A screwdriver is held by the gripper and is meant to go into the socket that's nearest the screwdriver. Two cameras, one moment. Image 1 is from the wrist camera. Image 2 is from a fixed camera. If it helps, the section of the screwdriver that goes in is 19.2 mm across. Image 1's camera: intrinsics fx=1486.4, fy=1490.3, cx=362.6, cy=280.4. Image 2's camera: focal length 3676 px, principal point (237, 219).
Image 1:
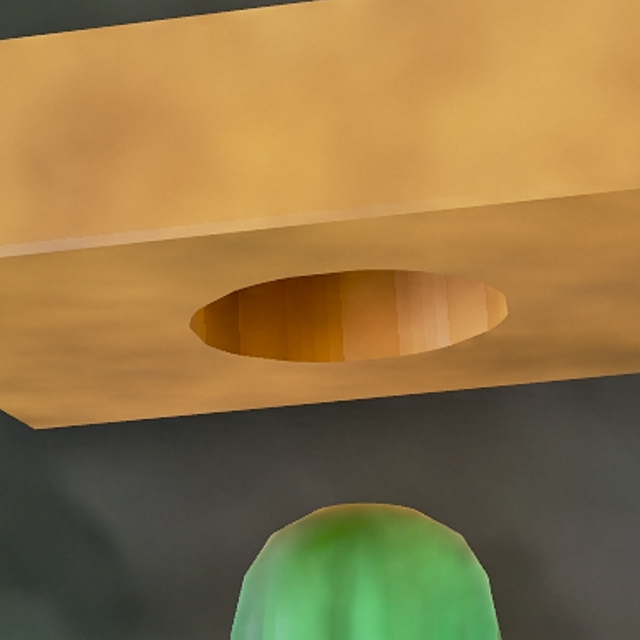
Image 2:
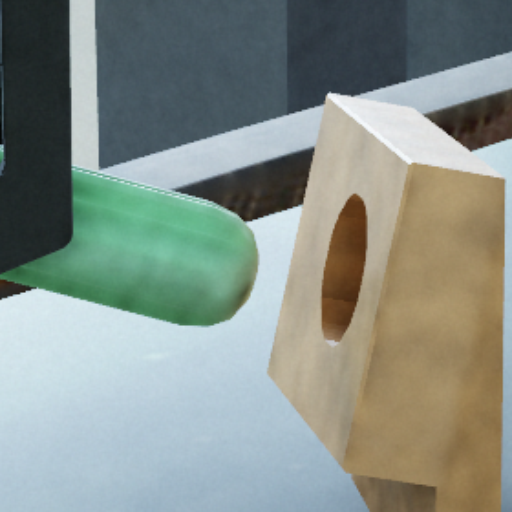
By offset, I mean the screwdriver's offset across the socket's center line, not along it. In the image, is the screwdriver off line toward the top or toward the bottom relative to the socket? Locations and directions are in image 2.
Toward the bottom
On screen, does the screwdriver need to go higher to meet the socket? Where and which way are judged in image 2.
Yes
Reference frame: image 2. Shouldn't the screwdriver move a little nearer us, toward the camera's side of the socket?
Yes
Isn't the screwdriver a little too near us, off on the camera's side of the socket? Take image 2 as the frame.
No
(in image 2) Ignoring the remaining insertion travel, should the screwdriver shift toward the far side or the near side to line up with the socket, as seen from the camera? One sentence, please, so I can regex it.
It should shift toward the near side.
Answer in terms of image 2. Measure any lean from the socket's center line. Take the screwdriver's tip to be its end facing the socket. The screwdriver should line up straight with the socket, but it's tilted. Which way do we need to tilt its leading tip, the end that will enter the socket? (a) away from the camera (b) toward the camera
a
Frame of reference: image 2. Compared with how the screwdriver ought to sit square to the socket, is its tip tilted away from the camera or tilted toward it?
Toward it
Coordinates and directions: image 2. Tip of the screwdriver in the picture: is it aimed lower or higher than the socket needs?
lower
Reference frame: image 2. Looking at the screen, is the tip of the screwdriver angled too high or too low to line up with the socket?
Too low
